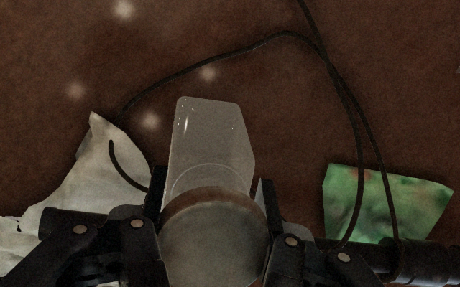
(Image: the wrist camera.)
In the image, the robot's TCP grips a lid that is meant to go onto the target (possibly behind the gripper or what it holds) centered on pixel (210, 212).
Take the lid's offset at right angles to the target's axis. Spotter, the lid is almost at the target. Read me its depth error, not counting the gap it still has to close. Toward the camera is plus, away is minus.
+8 mm

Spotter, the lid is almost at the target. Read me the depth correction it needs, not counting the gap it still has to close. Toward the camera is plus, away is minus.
-8 mm
